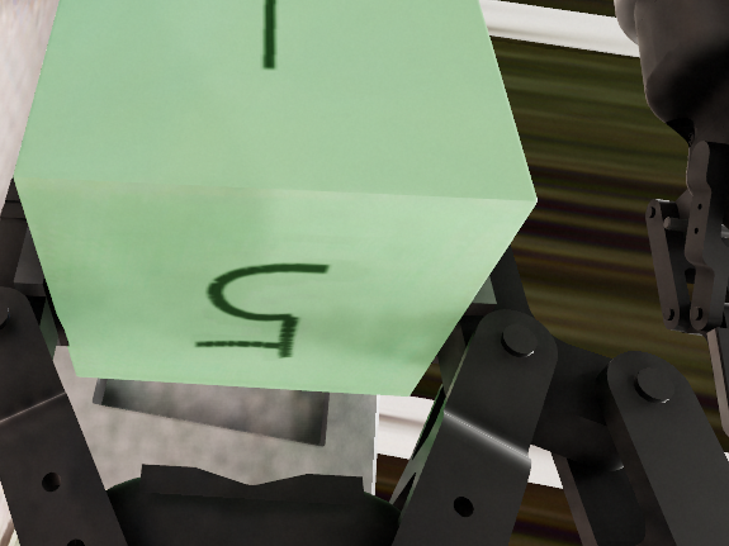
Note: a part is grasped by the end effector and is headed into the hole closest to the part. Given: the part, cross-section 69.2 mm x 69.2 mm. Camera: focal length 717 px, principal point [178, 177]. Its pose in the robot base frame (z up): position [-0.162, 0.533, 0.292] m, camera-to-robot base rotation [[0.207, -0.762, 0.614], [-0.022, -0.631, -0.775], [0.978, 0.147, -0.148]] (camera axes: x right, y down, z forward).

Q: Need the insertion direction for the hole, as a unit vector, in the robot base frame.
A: [0.16, -0.99, 0.00]
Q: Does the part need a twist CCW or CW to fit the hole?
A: It needs a 7.3° twist CW.
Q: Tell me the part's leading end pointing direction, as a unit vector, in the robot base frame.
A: [0.02, -1.00, -0.02]
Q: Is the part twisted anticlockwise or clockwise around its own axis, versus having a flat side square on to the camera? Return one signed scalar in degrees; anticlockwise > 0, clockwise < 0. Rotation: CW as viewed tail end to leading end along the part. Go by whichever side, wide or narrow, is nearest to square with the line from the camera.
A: +4.6
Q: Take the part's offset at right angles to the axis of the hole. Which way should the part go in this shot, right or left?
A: It should go left.
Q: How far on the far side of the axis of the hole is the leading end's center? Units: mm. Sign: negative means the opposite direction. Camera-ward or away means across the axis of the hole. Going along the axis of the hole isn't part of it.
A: -7
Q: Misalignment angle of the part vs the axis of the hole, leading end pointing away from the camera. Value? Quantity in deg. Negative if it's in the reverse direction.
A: -7.6
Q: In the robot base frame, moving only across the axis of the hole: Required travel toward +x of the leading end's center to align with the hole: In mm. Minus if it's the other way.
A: +6
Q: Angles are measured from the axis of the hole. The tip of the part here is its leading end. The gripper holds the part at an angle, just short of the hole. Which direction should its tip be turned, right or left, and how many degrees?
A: Right, 2.0 degrees
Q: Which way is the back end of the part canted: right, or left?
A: It's canted right.
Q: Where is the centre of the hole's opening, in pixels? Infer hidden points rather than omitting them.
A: [224, 312]
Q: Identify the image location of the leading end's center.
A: [242, 246]
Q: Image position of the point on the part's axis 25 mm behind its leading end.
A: [249, 182]
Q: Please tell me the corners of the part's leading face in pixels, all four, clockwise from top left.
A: [115, 130], [376, 141], [409, 398], [75, 378]
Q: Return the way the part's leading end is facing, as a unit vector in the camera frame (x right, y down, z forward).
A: [0.01, 0.61, 0.79]
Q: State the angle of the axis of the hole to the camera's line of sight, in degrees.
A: 19.4
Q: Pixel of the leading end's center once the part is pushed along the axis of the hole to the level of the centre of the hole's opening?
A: [238, 333]
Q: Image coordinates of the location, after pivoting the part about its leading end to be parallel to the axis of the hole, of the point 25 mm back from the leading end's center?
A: [245, 195]
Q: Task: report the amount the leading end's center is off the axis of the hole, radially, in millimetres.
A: 8
